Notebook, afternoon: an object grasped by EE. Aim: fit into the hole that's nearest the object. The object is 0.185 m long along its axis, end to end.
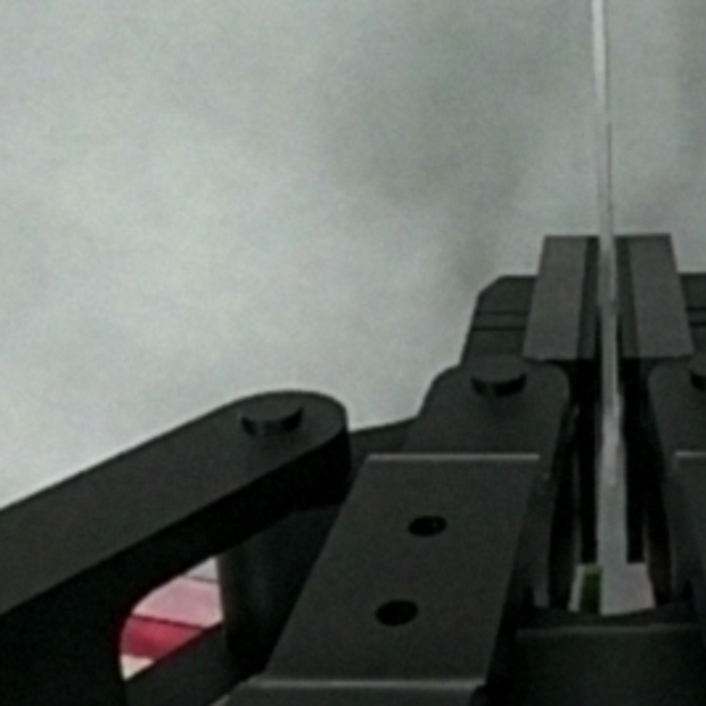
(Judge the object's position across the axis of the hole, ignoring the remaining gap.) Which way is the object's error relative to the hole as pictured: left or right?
Right
